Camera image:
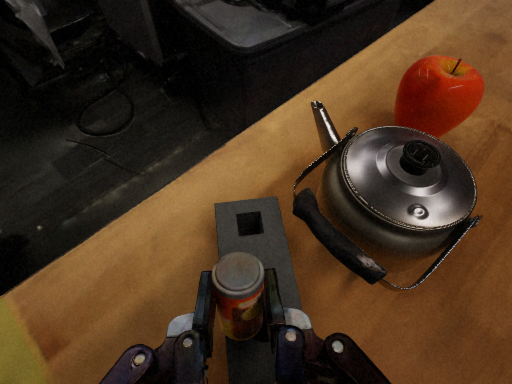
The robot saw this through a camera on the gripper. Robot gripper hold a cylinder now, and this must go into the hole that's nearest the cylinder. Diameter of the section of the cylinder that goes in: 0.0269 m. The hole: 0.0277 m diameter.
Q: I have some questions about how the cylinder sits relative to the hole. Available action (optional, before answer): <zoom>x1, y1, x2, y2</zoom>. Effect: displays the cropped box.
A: <zoom>140, 240, 280, 380</zoom>
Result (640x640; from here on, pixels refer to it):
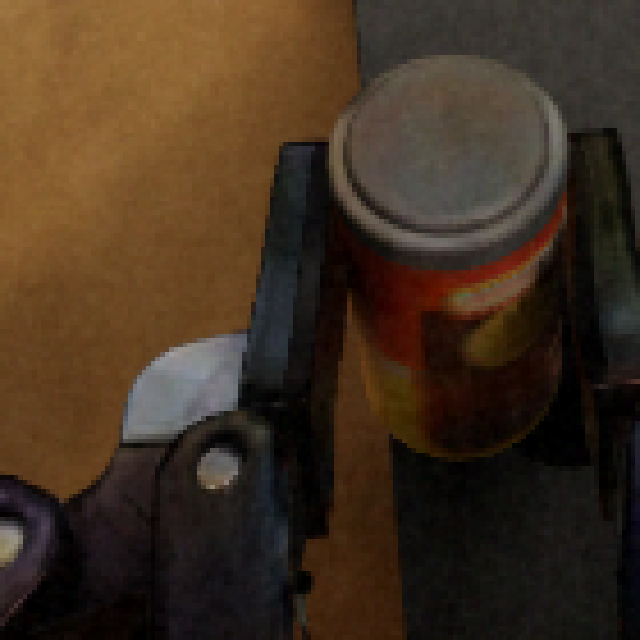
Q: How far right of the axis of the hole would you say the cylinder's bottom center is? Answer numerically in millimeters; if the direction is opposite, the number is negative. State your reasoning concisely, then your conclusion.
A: Bottom at (463, 362), hole at (569, 358)
Gap along the axis ≈ 5.5 mm
Pushed straight in, it lands at (464, 369)
Its miss has a component of 104.9 px left
Scale that way ≈ 7.14 px/mm
Offset = 104.9 / 7.14 = 14.7 mm
Answer: -14.7
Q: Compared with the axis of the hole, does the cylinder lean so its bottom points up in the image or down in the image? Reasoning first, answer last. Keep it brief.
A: Bottom at (463, 362)
50 mm back along its center line: (448, 140)
If it were straight, that would be at (452, 276)
The difference has a component of 142.1 px up in the image
At about 9.34 px/mm, that's 142.1 / 9.34 = 15.2 mm
Its upper end leans asin(15.2 / 50) = 18° that way, so its bottom points down in the image
Answer: down
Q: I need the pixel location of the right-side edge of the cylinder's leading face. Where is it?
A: (561, 361)
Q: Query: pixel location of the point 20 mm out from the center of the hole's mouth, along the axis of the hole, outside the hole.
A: (576, 330)
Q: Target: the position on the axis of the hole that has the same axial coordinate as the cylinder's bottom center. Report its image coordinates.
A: (570, 351)
